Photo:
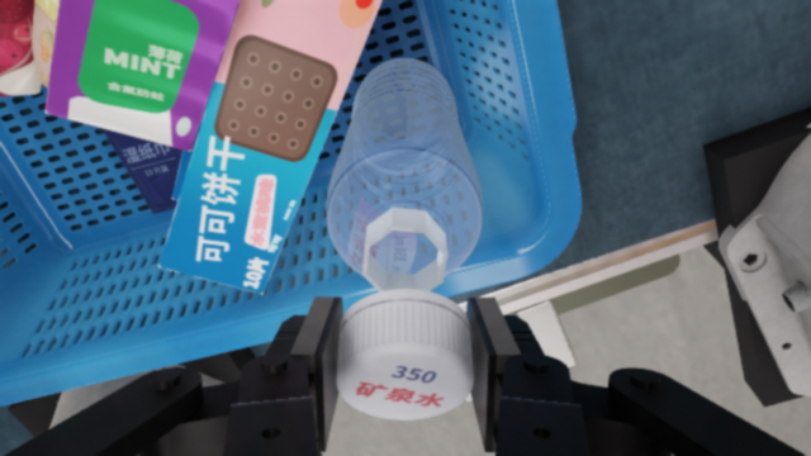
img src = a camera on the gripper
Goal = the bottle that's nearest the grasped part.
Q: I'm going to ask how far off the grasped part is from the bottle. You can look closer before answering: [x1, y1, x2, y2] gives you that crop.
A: [270, 180, 520, 430]
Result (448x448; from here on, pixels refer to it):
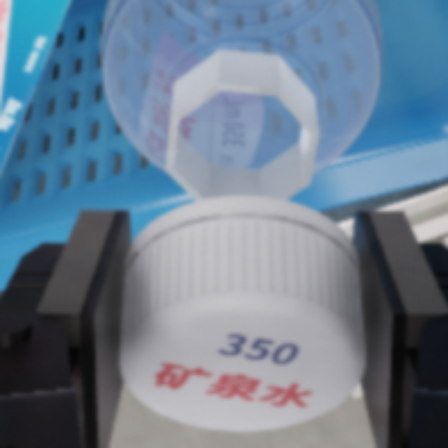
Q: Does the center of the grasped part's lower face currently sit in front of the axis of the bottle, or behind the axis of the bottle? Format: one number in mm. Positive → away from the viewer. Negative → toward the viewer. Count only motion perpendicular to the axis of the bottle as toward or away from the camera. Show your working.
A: Leading end at [241, 268], bottle at [242, 151]
Gap along the axis ≈ 36.0 mm
Pushed straight on, it lands at [241, 140]
Its miss has a component of 11.3 px toward the viewer
Scale that way ≈ 4.99 px/mm
Offset = 11.3 / 4.99 = 2.3 mm
So: -2.3
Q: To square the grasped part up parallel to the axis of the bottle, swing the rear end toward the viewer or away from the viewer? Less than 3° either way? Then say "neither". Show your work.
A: Leading end at [241, 268]
10 mm back along its center line: [242, 329]
If it were straight, that would be at [242, 314]
The difference has a component of 16.8 px away from the viewer
At about 5.84 px/mm, that's 16.8 / 5.84 = 2.9 mm
Its rear end leans asin(2.9 / 10) = 17° that way, so its leading end points toward the viewer
So: Toward
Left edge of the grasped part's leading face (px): [125, 269]
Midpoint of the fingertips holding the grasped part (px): [242, 289]
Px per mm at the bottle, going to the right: 5.8
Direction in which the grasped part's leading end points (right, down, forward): [-0.01, -0.70, 0.72]
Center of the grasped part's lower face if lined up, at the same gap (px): [242, 281]
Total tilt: 17°
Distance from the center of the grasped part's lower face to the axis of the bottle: 2.3 mm
